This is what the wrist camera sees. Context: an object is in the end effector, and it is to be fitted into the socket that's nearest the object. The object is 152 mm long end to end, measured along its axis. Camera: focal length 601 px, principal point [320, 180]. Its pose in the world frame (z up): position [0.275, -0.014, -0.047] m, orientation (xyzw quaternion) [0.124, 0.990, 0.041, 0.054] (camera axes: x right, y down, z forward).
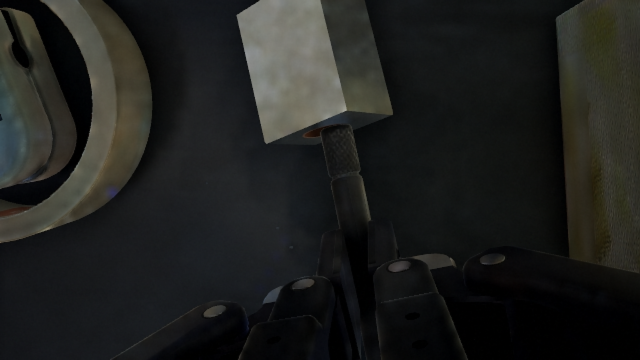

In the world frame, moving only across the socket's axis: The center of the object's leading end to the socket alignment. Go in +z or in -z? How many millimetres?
-z, 8 mm

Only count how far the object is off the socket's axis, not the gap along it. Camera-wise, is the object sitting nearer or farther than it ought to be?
nearer

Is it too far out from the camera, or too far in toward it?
Too far in toward the camera, 8 mm.

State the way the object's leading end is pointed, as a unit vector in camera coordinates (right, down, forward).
[-0.20, -0.98, 0.07]

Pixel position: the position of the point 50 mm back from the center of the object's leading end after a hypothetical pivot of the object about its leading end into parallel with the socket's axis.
[377, 301]

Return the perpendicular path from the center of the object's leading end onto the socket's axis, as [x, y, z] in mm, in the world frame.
[3.5, 1.6, -7.9]

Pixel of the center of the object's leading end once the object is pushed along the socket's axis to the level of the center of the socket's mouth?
[334, 122]

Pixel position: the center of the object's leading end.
[335, 127]

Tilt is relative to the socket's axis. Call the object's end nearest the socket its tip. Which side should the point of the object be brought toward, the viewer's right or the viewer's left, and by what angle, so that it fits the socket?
The viewer's left, 1.8°

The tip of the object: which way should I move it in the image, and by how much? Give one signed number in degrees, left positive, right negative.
1.8°

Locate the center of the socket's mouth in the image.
[326, 130]

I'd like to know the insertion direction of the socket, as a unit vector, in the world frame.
[0.00, -0.98, -0.20]
